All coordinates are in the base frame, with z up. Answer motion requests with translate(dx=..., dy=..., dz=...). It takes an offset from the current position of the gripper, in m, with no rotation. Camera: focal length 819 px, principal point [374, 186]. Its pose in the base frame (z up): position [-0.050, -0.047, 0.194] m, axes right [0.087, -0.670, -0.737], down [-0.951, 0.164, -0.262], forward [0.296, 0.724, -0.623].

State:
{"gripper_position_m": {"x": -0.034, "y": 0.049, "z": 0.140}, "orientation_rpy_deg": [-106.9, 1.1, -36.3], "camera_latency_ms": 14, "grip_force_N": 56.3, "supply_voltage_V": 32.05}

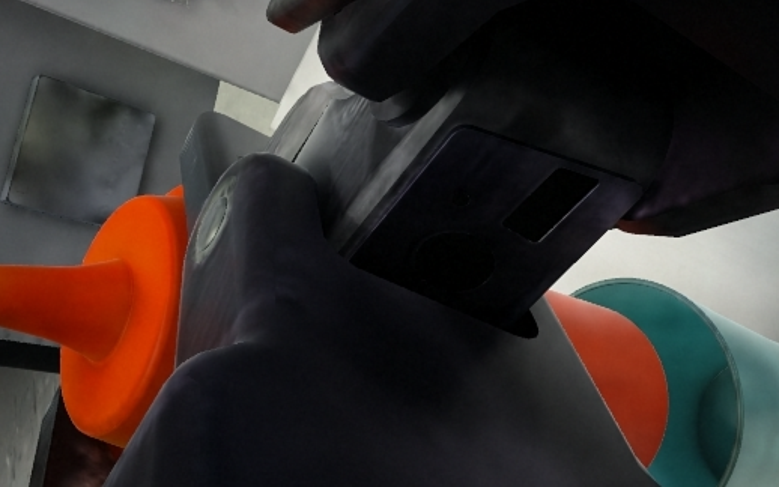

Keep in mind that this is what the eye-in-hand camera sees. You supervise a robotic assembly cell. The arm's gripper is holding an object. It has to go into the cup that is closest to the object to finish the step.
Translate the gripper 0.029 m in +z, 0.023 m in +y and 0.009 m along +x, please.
translate(dx=0.009, dy=0.023, dz=0.029)
